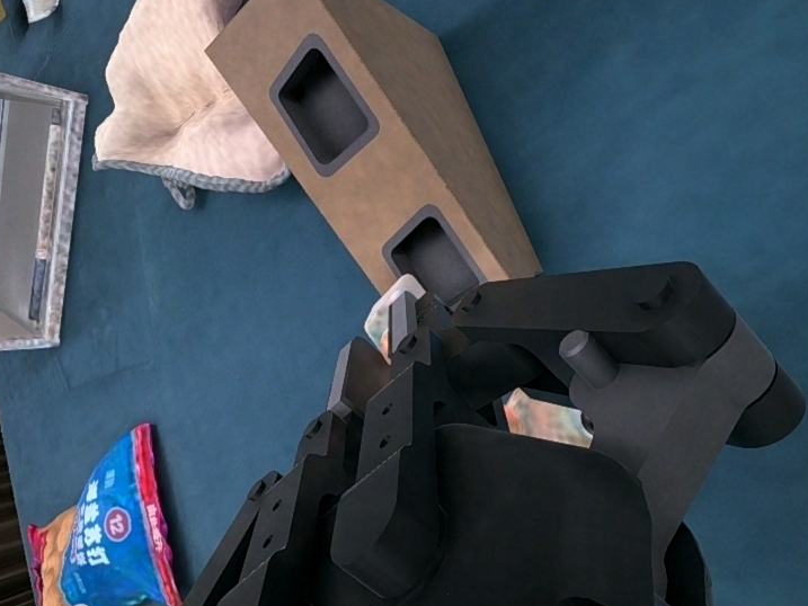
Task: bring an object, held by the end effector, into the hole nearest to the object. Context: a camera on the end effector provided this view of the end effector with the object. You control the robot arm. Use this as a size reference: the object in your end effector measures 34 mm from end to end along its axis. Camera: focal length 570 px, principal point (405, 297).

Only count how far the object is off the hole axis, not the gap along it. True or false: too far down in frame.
True
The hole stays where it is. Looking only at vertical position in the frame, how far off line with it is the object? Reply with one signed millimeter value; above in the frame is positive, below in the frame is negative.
-15.7 mm
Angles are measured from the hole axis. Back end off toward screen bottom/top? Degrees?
Toward screen top, 7.5°
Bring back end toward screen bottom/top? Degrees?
Toward screen bottom, 7.5°
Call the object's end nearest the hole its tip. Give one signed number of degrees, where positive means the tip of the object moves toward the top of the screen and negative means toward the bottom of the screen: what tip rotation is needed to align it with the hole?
7.5
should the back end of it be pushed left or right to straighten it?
left
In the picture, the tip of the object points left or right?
left
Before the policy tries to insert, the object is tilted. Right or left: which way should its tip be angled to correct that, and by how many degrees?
Right, 12.7 degrees
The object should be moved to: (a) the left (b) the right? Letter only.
b
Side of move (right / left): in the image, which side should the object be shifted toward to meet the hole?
Right
